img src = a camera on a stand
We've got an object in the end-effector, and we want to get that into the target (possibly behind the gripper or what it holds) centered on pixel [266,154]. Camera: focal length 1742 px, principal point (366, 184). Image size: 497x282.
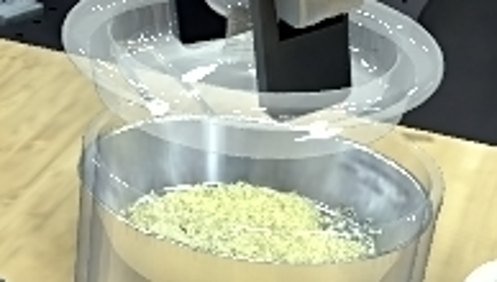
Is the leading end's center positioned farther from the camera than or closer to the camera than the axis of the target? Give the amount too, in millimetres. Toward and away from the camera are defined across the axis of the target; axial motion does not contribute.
14 mm farther
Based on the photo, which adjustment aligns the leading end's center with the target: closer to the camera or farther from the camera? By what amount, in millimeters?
14 mm closer
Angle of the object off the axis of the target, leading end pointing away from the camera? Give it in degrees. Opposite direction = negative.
3
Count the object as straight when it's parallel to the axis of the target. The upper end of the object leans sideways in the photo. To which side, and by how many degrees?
Left, 2°
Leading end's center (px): (250, 95)
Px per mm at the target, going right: 4.2
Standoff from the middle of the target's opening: 9 mm
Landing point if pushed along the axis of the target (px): (245, 129)
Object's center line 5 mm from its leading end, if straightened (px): (252, 76)
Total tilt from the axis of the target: 3 degrees
